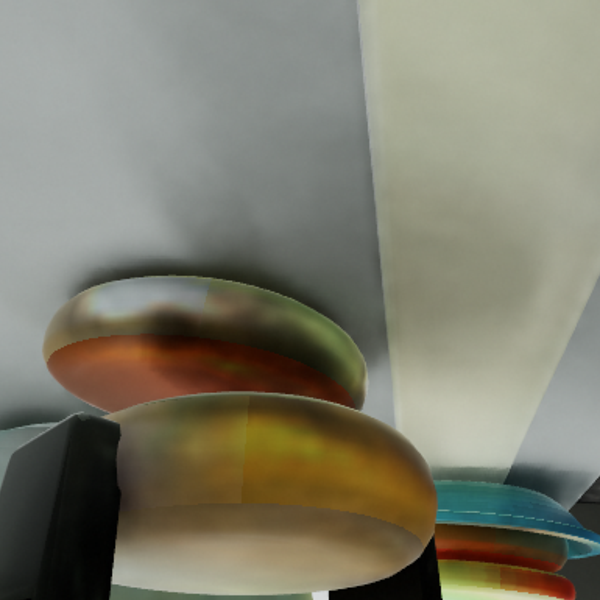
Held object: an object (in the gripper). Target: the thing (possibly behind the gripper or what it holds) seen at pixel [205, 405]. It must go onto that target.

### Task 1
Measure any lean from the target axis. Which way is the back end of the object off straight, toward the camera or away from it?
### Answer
Toward the camera, by 6°.

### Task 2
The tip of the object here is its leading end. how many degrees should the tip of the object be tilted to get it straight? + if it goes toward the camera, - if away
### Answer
+6°

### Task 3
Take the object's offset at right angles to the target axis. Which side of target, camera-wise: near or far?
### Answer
Near.

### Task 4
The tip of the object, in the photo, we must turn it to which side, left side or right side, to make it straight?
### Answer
right

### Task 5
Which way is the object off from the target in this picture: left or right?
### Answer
right

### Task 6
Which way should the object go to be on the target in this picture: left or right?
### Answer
left
